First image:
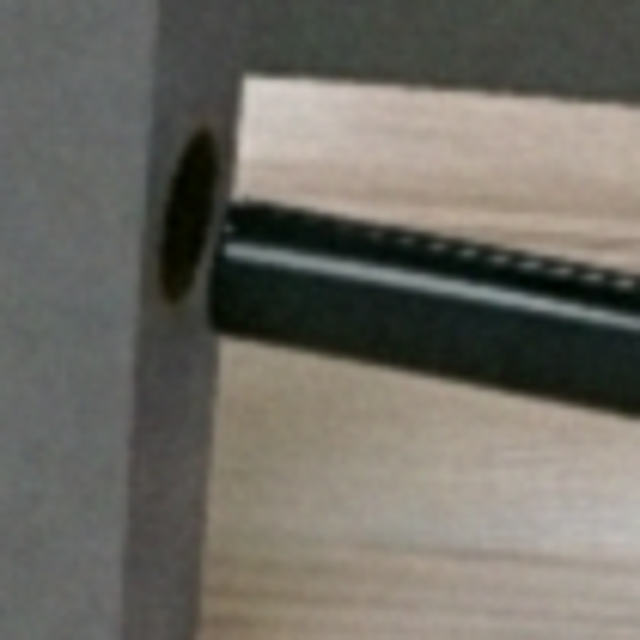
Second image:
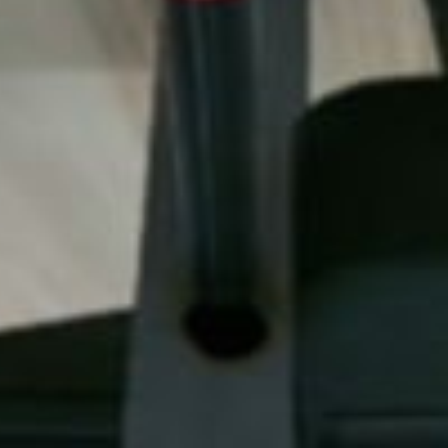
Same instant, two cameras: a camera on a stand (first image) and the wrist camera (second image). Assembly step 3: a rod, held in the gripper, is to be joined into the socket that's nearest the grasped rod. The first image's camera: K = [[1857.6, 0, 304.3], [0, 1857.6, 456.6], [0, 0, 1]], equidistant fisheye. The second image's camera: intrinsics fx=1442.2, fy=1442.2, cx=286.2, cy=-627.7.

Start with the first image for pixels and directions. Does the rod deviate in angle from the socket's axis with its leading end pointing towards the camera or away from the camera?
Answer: towards

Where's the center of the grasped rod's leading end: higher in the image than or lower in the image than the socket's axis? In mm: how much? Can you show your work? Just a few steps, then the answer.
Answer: Leading end at (217, 264), socket at (189, 216)
Gap along the axis ≈ 2.4 mm
Pushed straight in, it lands at (187, 258)
Its miss has a component of 41.1 px down in the image
Scale that way ≈ 12.63 px/mm
Offset = 41.1 / 12.63 = 3.3 mm
Answer: lower, 3.3 mm

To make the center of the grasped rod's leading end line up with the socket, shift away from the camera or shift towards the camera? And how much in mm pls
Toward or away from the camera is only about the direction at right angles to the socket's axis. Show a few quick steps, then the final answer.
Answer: The first image: leading end at (217, 264), socket at (189, 216)
The second image: leading end at (227, 267), socket at (228, 303)
Let g be the gap along the axis, d the offset away from the first image's camera, and s the offset downward in the first image
s ≈ 3.3 mm
In the first image it looks 2.9 mm out along the axis: 0.97 g + 0.26 d = 2.9
In the second image it looks -0.8 mm across the axis (right is positive): -0.94 d + 0.34 s = -0.8
Solving: g = 2.4 mm, d = 2.0 mm
Answer: towards, 2.0 mm

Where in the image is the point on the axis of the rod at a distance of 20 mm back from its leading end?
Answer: (465, 313)

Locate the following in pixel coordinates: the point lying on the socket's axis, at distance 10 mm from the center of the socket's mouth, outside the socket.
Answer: (312, 240)

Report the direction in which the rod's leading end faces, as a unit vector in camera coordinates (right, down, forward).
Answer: [-0.98, -0.20, 0.08]

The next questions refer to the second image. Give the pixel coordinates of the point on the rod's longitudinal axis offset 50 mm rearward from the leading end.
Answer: (214, 82)

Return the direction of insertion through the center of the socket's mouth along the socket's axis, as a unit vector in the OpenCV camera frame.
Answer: [-0.07, 0.79, 0.60]

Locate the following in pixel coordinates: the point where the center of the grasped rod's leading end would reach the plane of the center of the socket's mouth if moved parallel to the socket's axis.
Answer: (226, 274)
